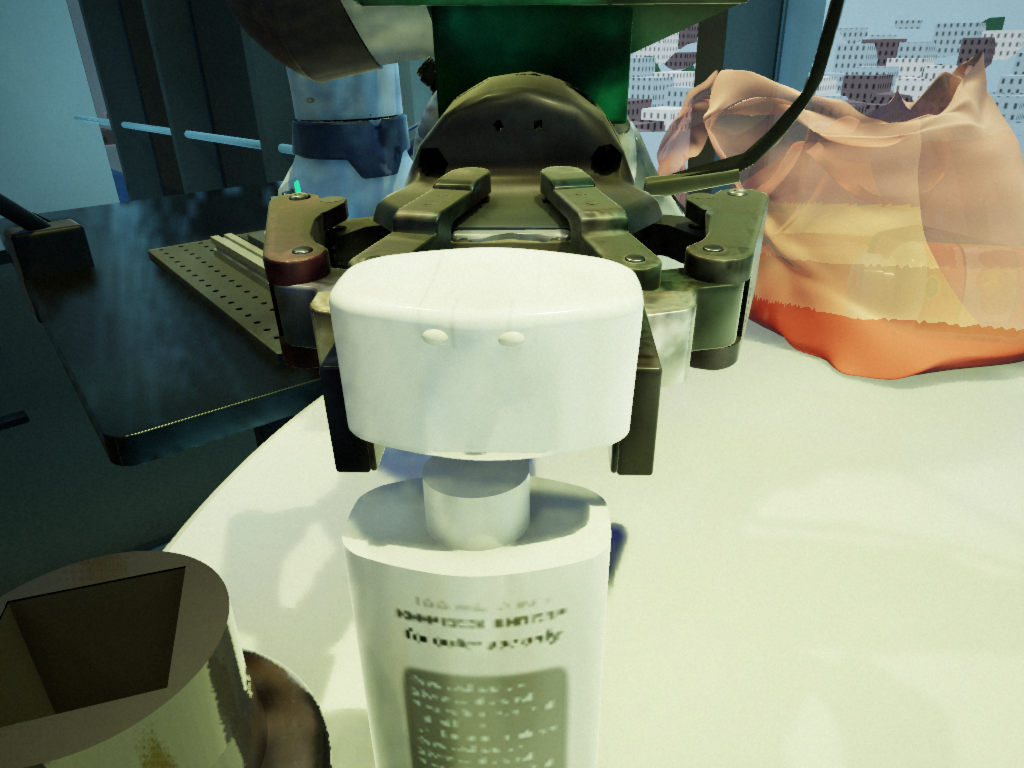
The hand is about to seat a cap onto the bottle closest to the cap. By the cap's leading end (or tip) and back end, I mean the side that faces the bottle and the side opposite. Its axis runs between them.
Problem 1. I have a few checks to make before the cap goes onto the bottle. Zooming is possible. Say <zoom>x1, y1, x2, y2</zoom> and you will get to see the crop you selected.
<zoom>310, 190, 710, 590</zoom>
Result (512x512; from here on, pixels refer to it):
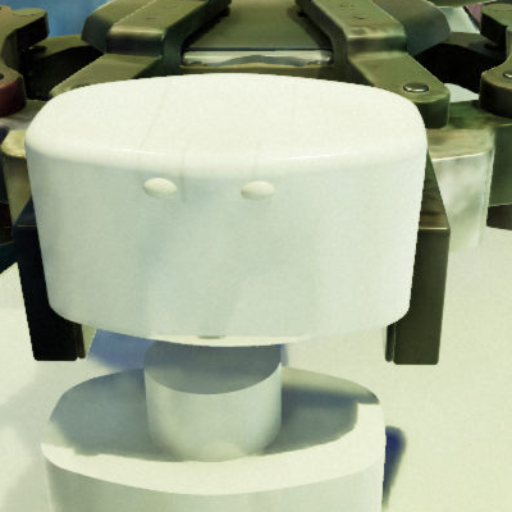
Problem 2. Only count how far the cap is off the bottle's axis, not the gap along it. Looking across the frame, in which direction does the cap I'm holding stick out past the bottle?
To the right.
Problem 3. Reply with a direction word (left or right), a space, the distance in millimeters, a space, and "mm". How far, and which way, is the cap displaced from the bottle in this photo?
right 2.8 mm
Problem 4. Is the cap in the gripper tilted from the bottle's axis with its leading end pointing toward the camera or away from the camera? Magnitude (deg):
away, 3 degrees
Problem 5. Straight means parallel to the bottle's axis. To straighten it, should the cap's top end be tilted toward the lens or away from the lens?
Away from the lens, 3 degrees.
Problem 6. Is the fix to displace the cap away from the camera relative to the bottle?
No
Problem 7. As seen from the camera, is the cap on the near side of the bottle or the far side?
far
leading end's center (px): (230, 280)
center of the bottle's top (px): (212, 355)
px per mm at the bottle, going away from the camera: 4.1
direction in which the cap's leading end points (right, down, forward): [0.01, 0.88, 0.48]
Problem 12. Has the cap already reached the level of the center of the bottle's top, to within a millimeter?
no
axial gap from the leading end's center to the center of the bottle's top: 9.1 mm
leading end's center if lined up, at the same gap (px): (209, 294)
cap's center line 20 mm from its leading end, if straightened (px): (225, 134)
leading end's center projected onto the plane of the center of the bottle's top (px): (232, 340)
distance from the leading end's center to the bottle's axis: 4.4 mm
